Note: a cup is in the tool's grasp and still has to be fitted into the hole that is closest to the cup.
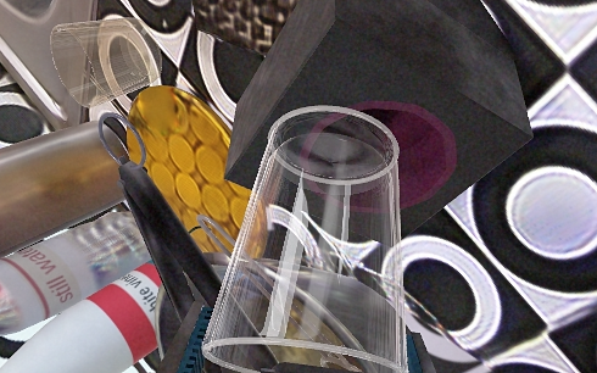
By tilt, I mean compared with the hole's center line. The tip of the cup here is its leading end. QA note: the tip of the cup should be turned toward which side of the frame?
Left
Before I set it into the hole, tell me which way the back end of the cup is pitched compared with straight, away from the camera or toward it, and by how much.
Away from the camera by 12°
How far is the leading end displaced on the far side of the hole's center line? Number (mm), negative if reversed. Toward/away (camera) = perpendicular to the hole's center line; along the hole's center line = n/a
-16.3
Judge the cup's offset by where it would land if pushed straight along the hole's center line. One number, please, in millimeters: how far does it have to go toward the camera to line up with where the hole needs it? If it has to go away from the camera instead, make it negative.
-16.3 mm
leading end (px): (333, 147)
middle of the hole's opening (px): (377, 163)
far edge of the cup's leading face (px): (337, 181)
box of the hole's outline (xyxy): [309, 108, 447, 207]
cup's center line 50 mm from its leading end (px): (317, 263)
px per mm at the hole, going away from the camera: 1.7
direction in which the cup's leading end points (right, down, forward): [0.12, -0.93, 0.34]
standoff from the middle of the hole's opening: 6.5 mm
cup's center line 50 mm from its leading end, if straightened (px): (330, 250)
